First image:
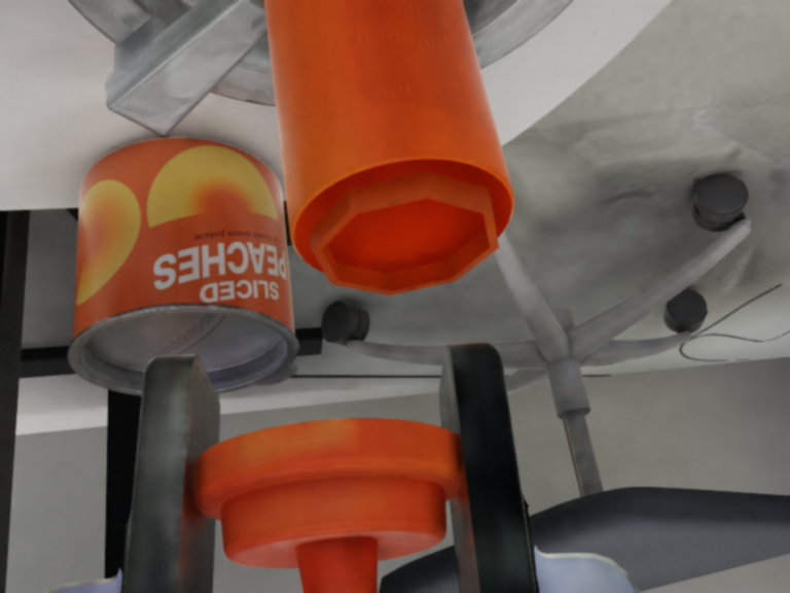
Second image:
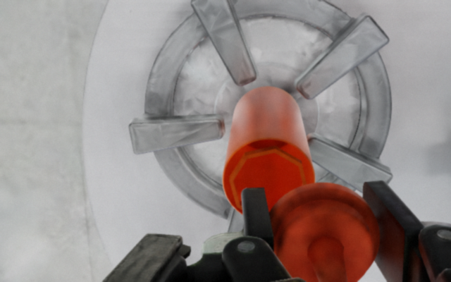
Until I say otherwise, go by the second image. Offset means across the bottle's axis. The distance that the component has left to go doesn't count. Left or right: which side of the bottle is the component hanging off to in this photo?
right
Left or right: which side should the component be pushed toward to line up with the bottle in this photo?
left
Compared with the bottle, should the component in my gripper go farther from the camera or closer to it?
It should go closer to the camera.
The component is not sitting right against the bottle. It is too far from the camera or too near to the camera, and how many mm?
Too far from the camera, by 4 mm.
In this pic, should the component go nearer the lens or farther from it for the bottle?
Nearer
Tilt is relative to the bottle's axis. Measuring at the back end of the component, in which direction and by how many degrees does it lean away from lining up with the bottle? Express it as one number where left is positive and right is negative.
-4°
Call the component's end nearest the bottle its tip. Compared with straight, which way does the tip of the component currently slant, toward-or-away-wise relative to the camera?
Away from the camera
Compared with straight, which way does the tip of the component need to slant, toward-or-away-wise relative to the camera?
Toward the camera
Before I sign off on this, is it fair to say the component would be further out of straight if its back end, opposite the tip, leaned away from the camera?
No
